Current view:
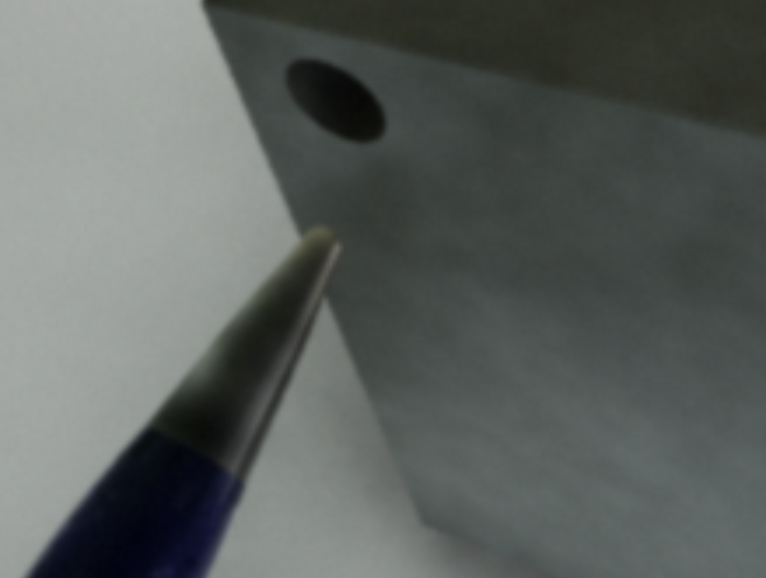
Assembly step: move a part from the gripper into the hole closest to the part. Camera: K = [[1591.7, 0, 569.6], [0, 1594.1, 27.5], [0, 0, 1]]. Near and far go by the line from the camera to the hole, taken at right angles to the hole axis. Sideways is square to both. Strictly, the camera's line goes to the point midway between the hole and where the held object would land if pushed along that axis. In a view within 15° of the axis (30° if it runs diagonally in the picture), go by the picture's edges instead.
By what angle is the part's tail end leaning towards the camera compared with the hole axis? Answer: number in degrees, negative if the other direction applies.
-13
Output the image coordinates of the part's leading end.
(329, 234)
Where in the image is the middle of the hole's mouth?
(335, 101)
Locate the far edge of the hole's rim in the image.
(319, 125)
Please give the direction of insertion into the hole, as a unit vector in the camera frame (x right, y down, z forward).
[0.43, -0.66, 0.61]
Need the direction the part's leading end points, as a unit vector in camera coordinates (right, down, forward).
[0.45, -0.79, 0.42]
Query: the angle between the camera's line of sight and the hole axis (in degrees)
59 deg
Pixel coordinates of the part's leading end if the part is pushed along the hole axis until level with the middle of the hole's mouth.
(396, 138)
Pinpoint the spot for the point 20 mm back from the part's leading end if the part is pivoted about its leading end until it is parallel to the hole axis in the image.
(178, 449)
